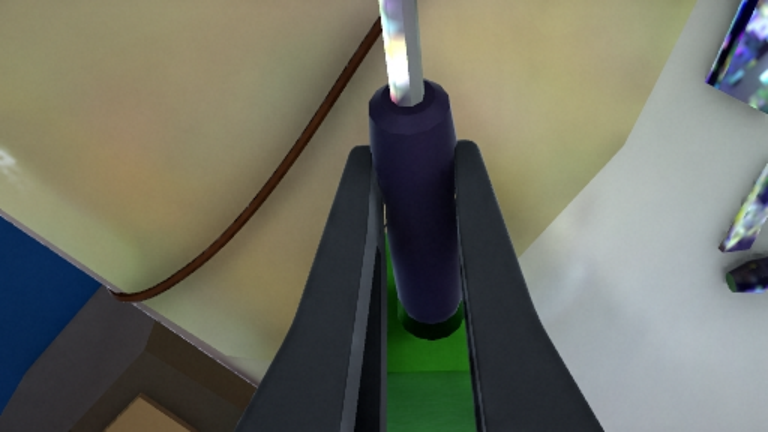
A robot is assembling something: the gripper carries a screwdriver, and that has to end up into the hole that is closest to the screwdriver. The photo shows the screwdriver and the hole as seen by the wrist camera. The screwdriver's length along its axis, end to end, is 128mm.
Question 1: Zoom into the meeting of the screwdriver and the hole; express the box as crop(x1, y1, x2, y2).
crop(320, 140, 560, 380)
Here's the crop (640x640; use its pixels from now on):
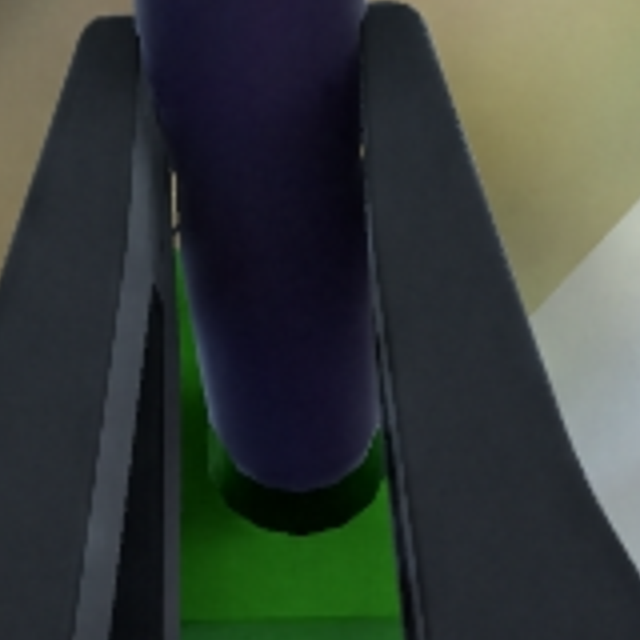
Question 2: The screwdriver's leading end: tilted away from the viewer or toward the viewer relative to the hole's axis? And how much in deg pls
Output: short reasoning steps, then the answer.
If it were straight, the screwdriver would be seen about 28° from end-on
It's seen about 32° from end-on
Its tail end leans 32 - 28 = 4° away from the viewer, so its leading end points toward the viewer
Answer: Toward, 4 degrees
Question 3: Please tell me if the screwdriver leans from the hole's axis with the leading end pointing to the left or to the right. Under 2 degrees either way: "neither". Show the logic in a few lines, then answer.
Leading end at [298, 432]
30 mm back along its center line: [270, 182]
If it were straight, that would be at [312, 211]
The difference has a component of 44.2 px to the left
At about 15.75 px/mm, that's 44.2 / 15.75 = 2.8 mm
Its tail end leans asin(2.8 / 30) = 5° that way, so its leading end points to the right
Answer: Right
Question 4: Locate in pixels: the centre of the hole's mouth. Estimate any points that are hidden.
[296, 449]
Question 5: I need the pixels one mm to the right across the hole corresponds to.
12.9
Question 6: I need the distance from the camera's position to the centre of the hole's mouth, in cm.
14.7 cm
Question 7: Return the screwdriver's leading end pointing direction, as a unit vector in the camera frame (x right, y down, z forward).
[0.11, 0.63, 0.77]
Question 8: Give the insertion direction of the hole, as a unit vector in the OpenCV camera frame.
[0.03, 0.57, 0.82]
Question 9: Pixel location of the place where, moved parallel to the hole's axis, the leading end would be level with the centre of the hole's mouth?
[297, 451]
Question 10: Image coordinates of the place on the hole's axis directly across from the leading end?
[298, 430]
